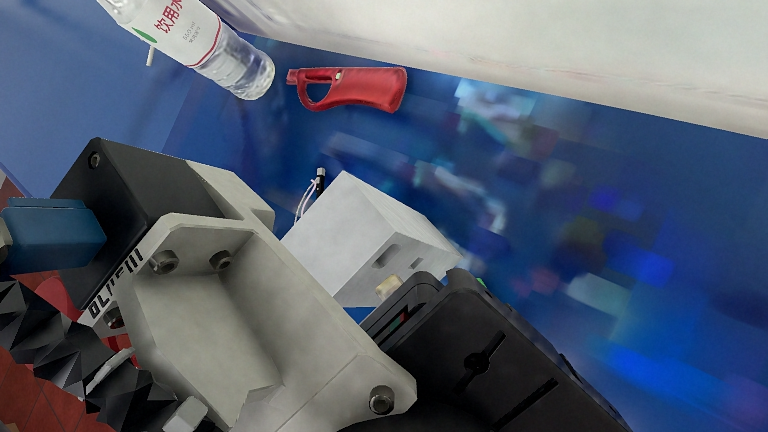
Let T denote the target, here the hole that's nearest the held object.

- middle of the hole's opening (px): (387, 256)
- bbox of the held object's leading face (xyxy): [372, 271, 398, 291]
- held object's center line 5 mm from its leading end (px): (390, 289)
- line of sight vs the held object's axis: 71 degrees
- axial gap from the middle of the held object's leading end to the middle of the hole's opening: 11.3 mm
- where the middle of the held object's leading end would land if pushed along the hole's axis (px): (373, 266)
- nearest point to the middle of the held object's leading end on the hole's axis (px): (399, 271)
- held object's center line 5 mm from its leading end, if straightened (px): (391, 289)
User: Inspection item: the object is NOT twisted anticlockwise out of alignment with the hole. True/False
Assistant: True
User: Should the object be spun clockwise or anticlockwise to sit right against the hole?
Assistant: anticlockwise
